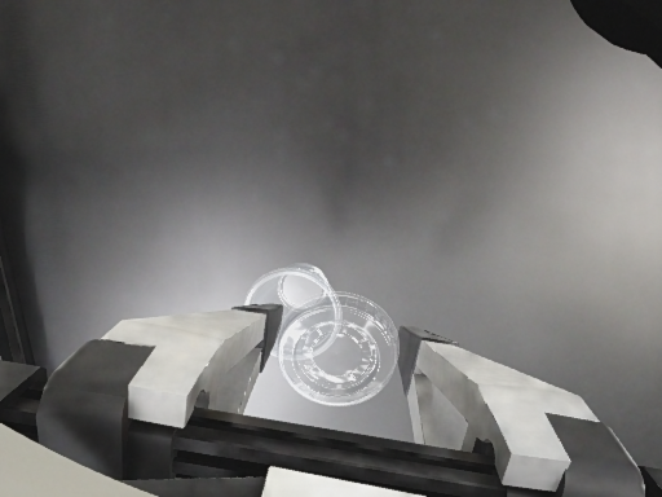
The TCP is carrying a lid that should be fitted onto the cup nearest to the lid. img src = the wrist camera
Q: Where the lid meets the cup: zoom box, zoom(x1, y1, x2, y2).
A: zoom(220, 187, 530, 497)
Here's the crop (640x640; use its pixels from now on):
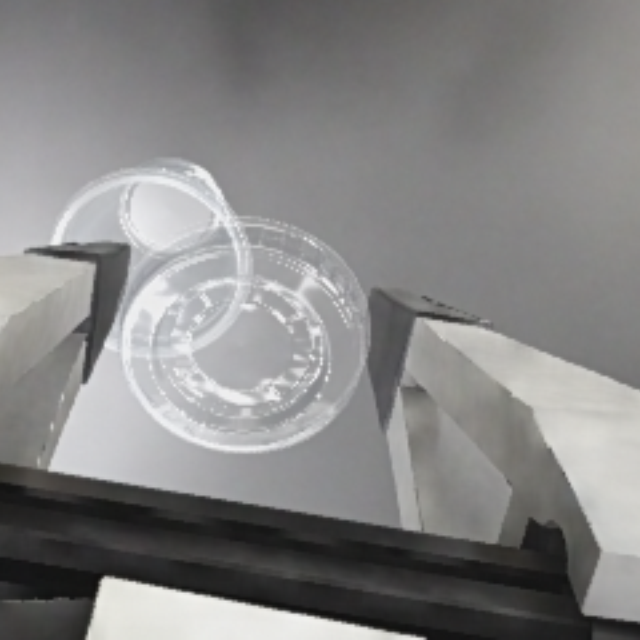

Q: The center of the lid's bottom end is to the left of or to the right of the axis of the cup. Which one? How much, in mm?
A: right, 20.8 mm

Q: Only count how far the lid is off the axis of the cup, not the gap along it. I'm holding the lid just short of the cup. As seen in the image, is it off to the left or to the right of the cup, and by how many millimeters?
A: To the right, 20.8 mm

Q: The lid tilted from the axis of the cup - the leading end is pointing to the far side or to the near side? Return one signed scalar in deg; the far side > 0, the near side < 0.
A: -4

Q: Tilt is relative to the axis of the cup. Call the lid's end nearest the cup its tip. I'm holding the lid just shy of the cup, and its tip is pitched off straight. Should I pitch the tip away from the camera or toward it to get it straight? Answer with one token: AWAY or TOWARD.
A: AWAY

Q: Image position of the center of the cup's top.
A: x=148, y=268

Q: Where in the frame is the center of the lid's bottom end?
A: x=241, y=332

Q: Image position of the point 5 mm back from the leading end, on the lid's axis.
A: x=240, y=348

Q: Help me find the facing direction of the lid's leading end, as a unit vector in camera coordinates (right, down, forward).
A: [0.06, -0.34, 0.94]

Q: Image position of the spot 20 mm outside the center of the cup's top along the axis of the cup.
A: x=131, y=313

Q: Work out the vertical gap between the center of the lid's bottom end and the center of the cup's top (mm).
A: 22.2 mm

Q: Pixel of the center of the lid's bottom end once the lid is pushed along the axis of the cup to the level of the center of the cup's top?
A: x=247, y=280

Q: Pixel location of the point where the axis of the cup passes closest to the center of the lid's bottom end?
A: x=129, y=318
